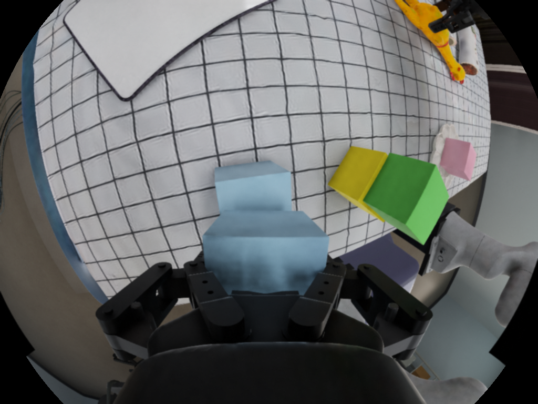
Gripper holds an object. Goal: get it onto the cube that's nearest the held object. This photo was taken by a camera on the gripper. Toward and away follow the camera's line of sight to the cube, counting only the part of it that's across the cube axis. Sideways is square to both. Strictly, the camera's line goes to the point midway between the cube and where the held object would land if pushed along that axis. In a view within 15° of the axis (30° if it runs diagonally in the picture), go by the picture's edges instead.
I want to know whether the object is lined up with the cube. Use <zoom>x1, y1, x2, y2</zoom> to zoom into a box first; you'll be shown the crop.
<zoom>140, 120, 350, 330</zoom>
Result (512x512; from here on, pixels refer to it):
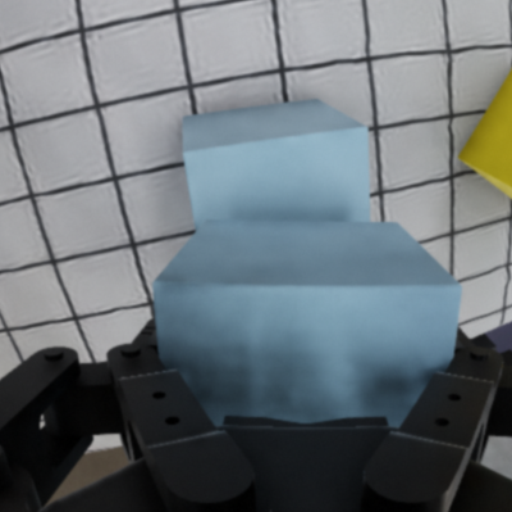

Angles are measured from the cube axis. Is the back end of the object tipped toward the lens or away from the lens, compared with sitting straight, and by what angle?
Toward the lens, 15°

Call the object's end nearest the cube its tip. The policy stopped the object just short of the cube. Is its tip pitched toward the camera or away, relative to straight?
Its tip is pitched away from the camera.

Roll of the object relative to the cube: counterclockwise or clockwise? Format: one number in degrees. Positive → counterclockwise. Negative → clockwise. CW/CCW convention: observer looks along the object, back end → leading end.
-7

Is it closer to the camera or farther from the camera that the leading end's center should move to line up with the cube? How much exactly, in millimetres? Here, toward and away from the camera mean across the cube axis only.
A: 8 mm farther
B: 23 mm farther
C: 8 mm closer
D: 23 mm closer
D

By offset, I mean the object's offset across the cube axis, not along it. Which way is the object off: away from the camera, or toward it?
away
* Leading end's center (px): [300, 312]
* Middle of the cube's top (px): [286, 225]
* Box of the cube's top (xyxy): [181, 126, 373, 317]
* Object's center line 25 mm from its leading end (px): [301, 342]
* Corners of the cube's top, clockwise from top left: [181, 152], [368, 126], [373, 284], [211, 317]
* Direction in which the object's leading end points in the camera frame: [-0.04, -0.16, 0.99]
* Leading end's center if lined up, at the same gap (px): [300, 252]
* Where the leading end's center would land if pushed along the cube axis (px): [287, 282]
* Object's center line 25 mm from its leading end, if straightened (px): [318, 353]
